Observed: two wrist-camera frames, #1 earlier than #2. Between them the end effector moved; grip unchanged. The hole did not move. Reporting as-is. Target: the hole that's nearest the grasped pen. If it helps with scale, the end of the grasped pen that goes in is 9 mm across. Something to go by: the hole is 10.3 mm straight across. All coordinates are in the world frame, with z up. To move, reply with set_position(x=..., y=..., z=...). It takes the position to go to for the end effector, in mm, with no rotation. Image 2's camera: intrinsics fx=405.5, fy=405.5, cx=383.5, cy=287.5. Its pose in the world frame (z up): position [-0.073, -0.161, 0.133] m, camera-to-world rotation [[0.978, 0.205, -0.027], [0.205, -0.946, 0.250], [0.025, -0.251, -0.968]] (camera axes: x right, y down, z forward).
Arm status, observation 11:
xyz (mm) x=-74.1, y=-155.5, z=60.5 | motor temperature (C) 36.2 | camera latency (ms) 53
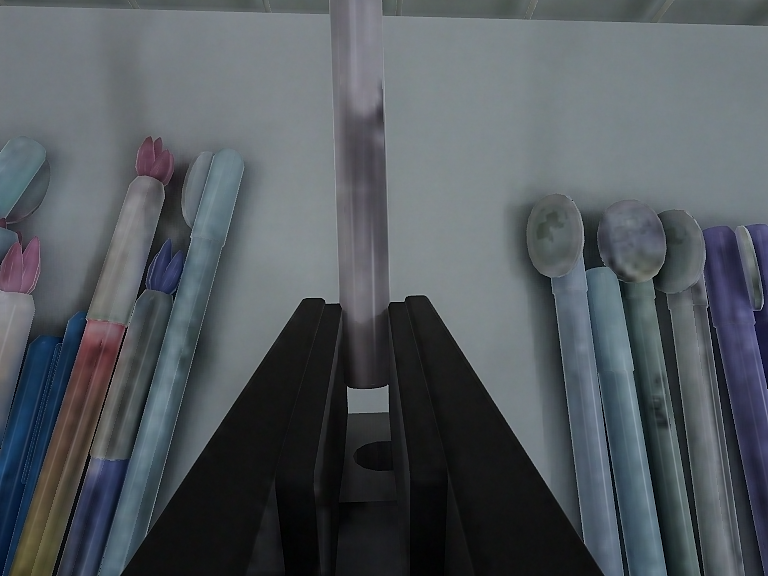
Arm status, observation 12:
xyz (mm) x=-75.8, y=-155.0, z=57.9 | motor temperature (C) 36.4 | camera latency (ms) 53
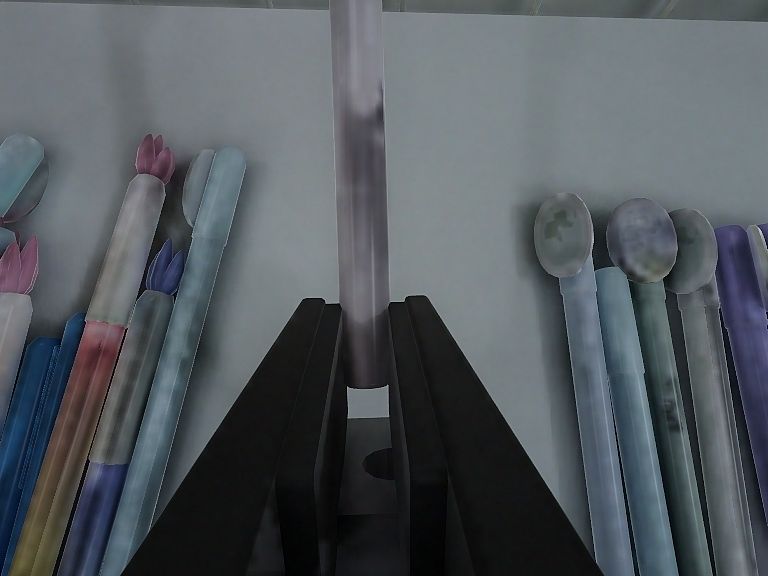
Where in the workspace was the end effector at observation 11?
x=-74.1, y=-155.5, z=60.5
